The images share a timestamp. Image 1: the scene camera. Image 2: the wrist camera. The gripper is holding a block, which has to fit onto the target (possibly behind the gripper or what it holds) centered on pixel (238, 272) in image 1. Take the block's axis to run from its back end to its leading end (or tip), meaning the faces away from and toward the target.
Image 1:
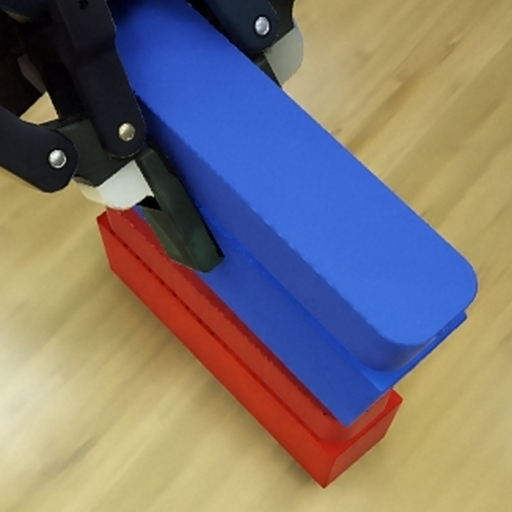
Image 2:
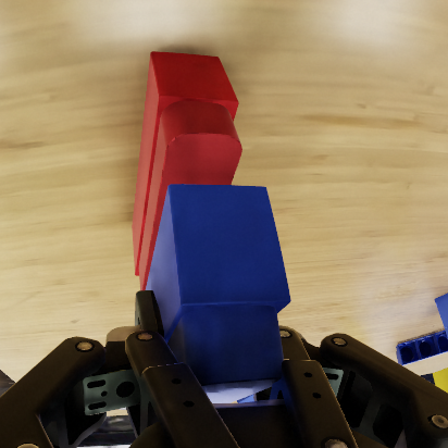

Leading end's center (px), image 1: (237, 247)
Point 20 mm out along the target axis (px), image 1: (238, 240)
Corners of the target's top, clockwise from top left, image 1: (90, 186), (152, 139), (411, 374), (341, 433)
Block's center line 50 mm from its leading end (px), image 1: (258, 160)
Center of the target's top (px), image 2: (181, 240)
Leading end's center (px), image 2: (185, 270)
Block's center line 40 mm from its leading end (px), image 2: (194, 361)
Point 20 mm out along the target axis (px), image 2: (186, 278)
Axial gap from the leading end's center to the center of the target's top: 16.1 mm
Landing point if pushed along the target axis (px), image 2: (180, 240)
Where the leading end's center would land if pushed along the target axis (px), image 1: (237, 273)

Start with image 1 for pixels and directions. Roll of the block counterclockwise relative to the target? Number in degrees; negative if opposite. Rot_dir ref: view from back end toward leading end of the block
1

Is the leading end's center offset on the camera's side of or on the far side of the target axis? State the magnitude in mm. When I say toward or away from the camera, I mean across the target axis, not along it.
Camera's side, 0.1 mm

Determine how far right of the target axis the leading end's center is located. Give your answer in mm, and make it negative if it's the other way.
-0.2

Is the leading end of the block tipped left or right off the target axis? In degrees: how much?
Left, 6°

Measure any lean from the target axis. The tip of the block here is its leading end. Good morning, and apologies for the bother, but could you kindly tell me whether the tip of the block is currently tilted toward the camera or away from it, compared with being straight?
Away

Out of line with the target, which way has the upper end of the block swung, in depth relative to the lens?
Toward the lens
